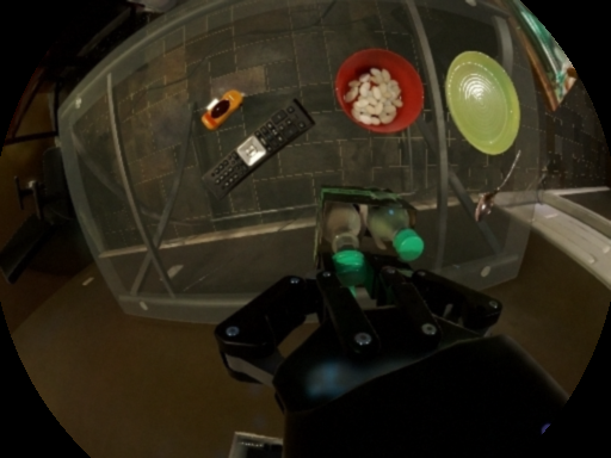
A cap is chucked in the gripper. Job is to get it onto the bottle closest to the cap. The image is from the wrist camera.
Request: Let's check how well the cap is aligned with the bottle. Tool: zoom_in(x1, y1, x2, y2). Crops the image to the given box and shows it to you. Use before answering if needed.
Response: zoom_in(280, 190, 400, 310)
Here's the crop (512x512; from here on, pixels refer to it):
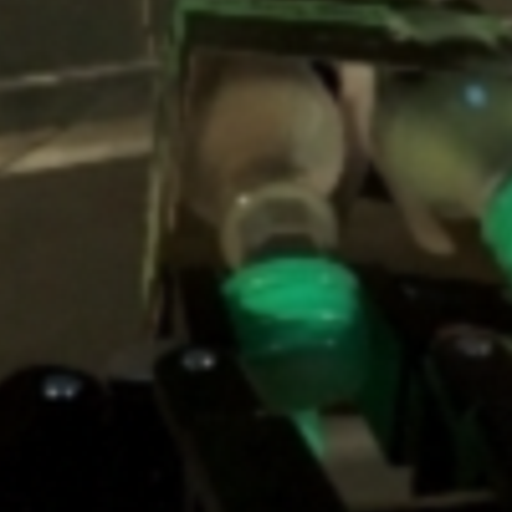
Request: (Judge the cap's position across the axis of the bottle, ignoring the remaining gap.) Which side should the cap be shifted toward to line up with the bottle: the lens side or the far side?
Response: the far side
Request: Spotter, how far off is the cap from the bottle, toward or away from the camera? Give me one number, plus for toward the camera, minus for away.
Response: +11 mm
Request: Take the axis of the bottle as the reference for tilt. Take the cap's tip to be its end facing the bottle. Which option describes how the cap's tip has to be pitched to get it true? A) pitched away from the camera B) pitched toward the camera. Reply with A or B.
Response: A
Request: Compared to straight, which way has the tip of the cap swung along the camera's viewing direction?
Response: Toward the camera
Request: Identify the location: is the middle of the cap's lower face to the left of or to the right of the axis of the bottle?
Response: left
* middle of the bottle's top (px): [287, 268]
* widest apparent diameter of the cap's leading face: 149 px
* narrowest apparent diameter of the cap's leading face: 76 px
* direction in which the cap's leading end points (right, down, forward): [0.00, -0.77, 0.64]
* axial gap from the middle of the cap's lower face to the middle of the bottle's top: 28 mm
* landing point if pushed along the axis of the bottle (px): [268, 224]
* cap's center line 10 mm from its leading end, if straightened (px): [292, 328]
